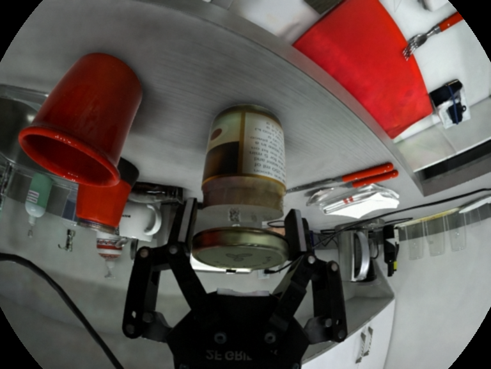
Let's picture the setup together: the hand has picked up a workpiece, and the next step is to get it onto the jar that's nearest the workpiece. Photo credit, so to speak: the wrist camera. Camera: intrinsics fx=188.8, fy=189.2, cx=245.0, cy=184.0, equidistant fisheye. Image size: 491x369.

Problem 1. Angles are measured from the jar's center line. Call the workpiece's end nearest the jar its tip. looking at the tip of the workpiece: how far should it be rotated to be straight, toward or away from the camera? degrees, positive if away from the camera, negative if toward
-17°
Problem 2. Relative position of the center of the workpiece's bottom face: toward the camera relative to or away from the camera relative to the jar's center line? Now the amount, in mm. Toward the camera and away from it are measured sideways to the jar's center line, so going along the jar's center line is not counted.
Unclear from this view: probably between 7.0 mm toward and 10.0 mm away. I'd look again from closer, or from another side.
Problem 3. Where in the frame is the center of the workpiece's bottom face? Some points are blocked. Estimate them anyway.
[240, 246]
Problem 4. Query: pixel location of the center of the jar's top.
[242, 215]
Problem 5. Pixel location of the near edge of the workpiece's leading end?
[241, 226]
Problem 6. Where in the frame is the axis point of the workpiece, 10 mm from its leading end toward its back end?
[240, 259]
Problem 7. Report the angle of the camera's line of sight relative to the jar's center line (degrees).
78°
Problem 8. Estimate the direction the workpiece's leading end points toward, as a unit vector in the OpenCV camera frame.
[0.02, -0.79, 0.62]
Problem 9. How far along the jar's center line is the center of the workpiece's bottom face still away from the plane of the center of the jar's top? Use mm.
26.3 mm
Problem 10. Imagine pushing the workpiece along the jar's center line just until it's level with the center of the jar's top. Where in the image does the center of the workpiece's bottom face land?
[242, 213]
